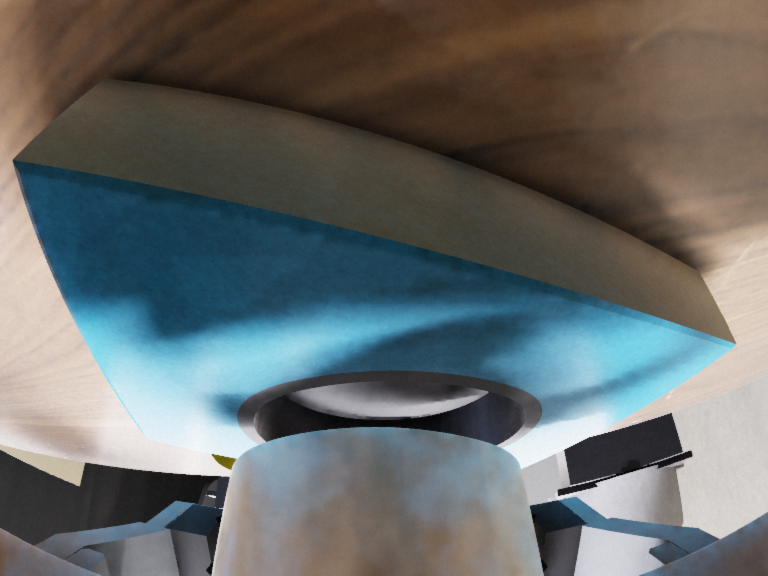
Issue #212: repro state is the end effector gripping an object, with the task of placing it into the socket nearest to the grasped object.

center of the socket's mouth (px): (389, 438)
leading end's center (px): (375, 498)
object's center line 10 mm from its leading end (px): (376, 538)
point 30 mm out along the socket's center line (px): (391, 554)
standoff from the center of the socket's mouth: 16.3 mm
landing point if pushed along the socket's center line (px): (375, 434)

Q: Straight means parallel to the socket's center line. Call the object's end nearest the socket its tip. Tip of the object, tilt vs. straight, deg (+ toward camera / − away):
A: -13°

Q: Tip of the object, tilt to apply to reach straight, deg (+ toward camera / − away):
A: 13°

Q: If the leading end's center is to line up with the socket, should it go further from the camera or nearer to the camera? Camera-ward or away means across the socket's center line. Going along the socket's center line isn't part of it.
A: further

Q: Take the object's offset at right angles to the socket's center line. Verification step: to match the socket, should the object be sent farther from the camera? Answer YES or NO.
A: YES

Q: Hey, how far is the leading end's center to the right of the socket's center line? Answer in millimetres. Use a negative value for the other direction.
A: -3.5

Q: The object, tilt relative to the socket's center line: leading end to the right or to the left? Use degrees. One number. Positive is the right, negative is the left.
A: -1
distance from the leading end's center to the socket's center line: 4.9 mm
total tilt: 13°
